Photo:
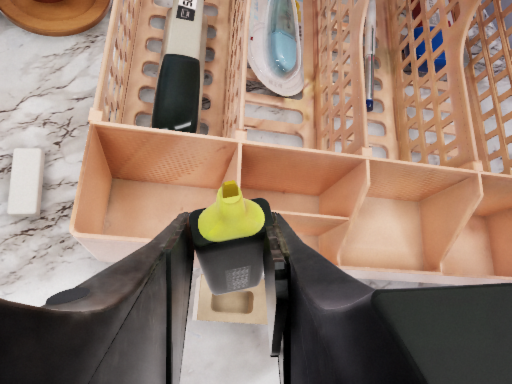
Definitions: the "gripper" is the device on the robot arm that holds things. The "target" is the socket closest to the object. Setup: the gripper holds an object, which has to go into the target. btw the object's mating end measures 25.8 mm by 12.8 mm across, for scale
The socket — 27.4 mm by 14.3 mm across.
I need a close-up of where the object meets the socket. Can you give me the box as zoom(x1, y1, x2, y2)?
zoom(110, 130, 350, 370)
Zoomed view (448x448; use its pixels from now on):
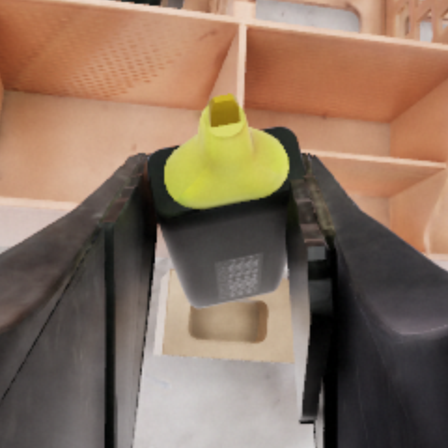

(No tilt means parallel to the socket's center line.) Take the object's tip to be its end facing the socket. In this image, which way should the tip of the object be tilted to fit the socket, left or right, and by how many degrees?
Left, 11 degrees

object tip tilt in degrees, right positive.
11

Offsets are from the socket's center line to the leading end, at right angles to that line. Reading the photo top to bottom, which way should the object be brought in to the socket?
Toward the bottom

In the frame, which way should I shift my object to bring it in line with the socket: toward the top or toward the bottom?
bottom

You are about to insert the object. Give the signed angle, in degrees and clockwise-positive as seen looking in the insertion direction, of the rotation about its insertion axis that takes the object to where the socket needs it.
+15°

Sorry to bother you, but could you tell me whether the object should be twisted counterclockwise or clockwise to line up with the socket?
Clockwise

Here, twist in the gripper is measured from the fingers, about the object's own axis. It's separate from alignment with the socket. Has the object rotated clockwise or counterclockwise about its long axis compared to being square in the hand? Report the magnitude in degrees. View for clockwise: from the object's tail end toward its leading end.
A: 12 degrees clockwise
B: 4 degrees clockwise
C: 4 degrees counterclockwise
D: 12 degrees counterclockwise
D

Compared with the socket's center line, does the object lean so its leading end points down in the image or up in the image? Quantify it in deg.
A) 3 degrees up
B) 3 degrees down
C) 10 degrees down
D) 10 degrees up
C

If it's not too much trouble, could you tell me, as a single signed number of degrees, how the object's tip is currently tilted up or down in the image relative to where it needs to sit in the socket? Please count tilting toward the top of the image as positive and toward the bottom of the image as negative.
-10°

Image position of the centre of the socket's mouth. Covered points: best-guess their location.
(228, 319)

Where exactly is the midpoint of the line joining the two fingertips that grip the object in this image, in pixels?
(231, 147)

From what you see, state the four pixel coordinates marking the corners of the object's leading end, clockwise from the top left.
(183, 268), (271, 249), (281, 292), (190, 312)

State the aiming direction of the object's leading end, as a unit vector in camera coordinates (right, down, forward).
[-0.04, 0.47, 0.88]

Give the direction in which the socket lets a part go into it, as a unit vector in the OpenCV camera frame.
[-0.23, 0.30, 0.93]

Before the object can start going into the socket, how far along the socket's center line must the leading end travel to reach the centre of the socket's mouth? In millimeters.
Can't tell exactly from nearly end-on: probably 47 to 74 mm. A side view would settle it.

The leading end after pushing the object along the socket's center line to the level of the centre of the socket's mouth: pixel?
(201, 296)
